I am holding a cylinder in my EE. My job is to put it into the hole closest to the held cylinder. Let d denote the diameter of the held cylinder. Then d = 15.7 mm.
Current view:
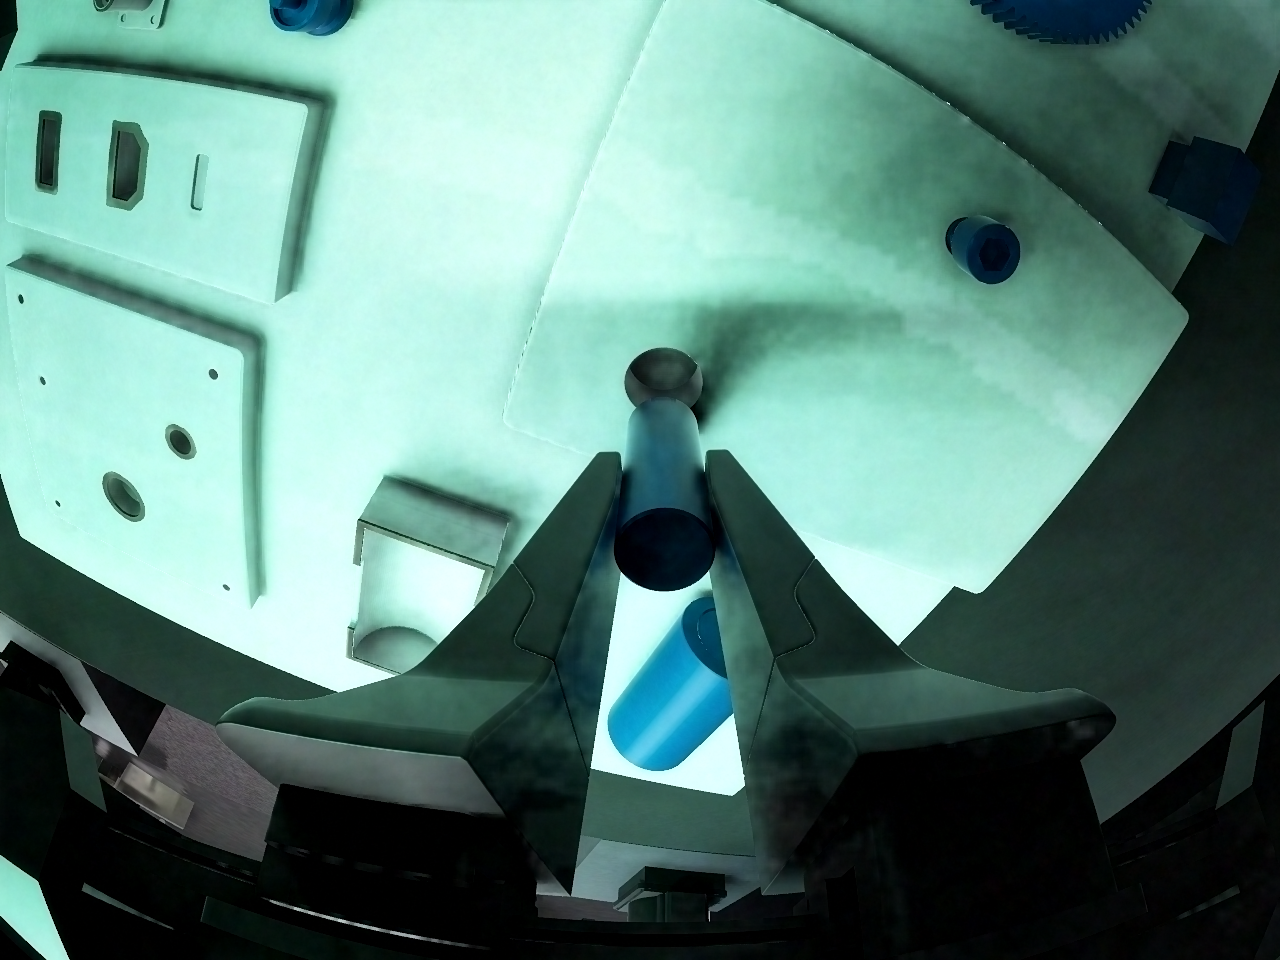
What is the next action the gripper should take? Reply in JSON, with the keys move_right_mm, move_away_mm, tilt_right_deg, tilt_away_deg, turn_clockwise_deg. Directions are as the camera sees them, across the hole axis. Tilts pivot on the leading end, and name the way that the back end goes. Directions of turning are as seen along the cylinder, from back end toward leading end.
{"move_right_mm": 0.3, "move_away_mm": -10.5, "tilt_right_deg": 0, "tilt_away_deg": 7, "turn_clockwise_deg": 0}
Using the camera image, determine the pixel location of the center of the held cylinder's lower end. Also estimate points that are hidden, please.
(662, 428)
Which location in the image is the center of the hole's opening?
(663, 383)
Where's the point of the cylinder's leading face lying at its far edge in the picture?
(662, 460)
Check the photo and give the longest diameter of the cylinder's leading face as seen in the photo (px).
70 px
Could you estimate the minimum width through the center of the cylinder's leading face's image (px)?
64 px
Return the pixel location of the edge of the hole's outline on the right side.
(702, 383)
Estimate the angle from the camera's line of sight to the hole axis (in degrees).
26 degrees
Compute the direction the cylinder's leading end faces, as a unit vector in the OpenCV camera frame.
[0.03, -0.46, 0.89]
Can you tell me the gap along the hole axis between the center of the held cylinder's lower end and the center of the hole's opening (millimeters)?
2 mm
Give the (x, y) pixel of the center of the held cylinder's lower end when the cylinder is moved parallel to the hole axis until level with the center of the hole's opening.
(662, 425)
